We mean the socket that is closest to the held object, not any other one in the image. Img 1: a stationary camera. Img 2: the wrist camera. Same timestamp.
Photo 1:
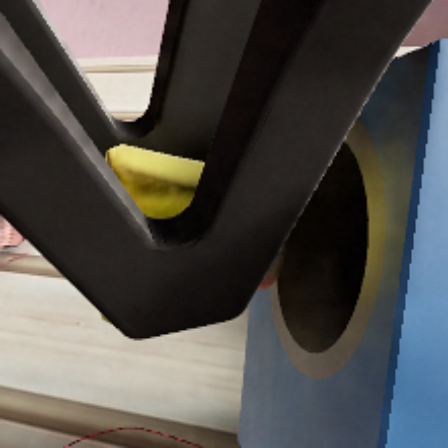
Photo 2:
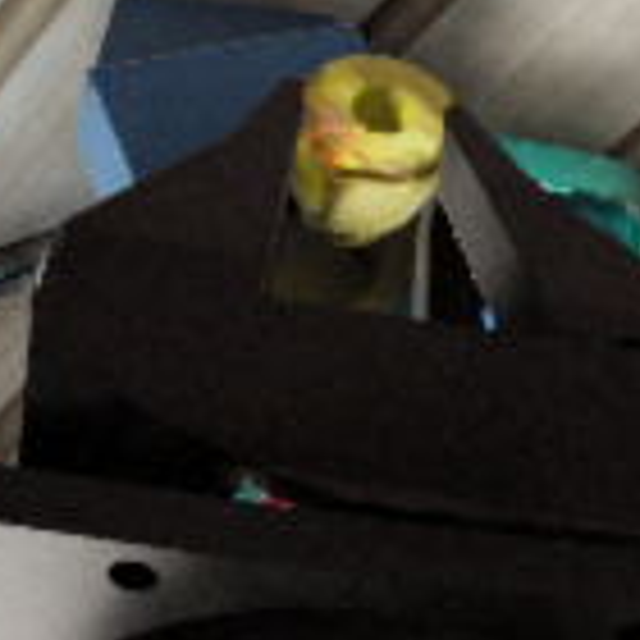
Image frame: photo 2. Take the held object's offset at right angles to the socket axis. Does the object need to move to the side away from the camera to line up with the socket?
No

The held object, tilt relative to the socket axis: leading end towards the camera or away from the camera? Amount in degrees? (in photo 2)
0.4° towards

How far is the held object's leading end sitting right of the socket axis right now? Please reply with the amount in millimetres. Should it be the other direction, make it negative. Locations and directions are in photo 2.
+4

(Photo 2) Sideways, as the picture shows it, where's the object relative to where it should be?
Too far right
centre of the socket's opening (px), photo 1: (313, 246)
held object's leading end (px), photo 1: (268, 240)
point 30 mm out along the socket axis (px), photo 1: (71, 236)
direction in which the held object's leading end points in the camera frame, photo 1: [1.00, 0.01, 0.07]
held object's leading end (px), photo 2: (343, 210)
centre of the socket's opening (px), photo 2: (302, 233)
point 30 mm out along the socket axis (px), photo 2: (355, 103)
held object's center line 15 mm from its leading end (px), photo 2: (368, 146)
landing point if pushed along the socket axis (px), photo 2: (337, 225)
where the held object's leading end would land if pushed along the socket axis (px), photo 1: (297, 241)

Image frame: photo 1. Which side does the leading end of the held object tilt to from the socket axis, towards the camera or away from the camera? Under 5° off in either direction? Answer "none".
none

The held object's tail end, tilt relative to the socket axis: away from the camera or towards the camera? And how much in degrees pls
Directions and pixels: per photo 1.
0.8° towards
